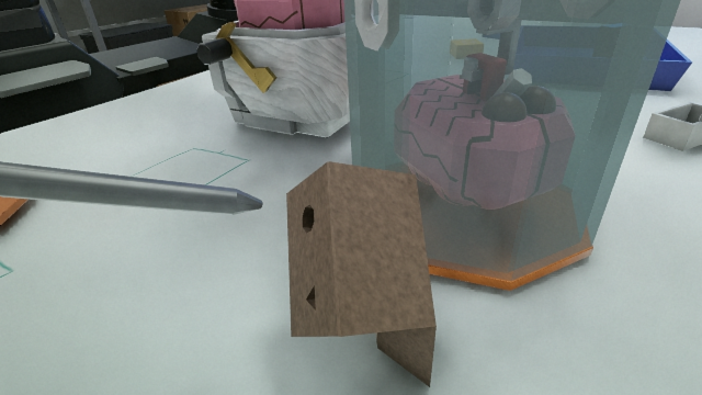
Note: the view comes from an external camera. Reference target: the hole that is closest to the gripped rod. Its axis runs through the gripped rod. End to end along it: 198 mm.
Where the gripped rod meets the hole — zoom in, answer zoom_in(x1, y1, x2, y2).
zoom_in(60, 50, 350, 340)
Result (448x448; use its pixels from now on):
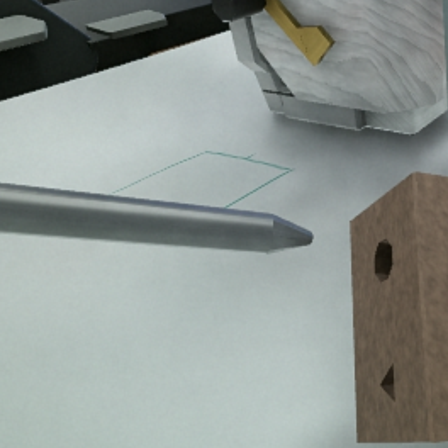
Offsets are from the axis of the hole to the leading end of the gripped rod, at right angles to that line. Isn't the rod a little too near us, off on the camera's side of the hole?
No
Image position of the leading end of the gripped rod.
(311, 238)
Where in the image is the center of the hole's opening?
(383, 260)
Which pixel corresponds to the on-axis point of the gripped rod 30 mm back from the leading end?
(96, 217)
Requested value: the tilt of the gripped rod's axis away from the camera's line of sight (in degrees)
72 degrees
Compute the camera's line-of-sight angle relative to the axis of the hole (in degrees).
65 degrees
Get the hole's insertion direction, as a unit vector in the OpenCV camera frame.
[0.85, 0.09, 0.52]
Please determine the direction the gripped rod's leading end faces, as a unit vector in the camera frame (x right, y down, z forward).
[0.86, 0.10, 0.50]
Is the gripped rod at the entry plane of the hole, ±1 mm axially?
no
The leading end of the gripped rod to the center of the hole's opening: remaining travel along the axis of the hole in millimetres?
12.0 mm
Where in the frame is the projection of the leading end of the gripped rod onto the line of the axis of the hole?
(314, 255)
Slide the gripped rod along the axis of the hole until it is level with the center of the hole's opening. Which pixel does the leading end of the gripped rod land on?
(379, 243)
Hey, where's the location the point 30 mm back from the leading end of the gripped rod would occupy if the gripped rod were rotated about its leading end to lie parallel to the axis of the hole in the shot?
(96, 220)
